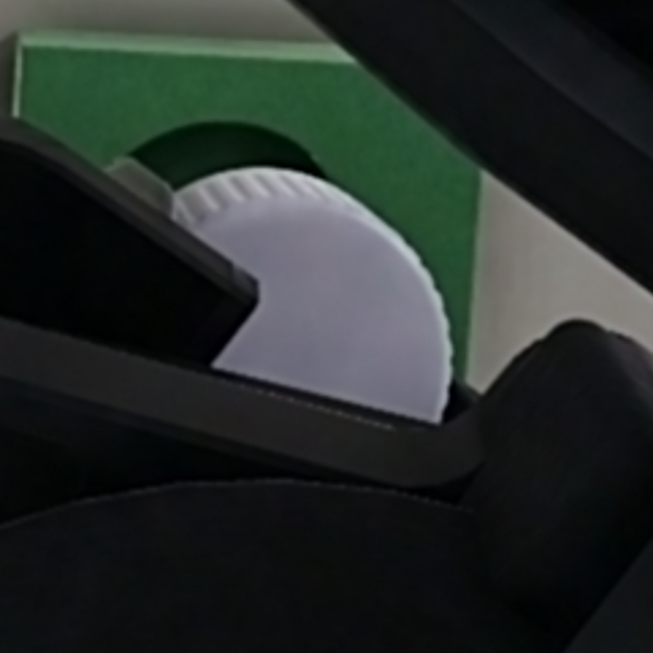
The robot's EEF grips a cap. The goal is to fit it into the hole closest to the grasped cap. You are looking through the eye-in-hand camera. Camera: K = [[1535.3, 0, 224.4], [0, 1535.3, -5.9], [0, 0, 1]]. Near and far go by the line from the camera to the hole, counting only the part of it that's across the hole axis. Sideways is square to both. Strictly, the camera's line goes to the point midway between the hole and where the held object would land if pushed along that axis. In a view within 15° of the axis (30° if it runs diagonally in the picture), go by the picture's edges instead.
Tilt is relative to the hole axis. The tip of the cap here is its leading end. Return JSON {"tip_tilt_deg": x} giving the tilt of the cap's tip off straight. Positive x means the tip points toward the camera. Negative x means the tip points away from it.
{"tip_tilt_deg": -2.2}

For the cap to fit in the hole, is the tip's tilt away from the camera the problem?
Yes

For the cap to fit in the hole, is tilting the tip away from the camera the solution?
No
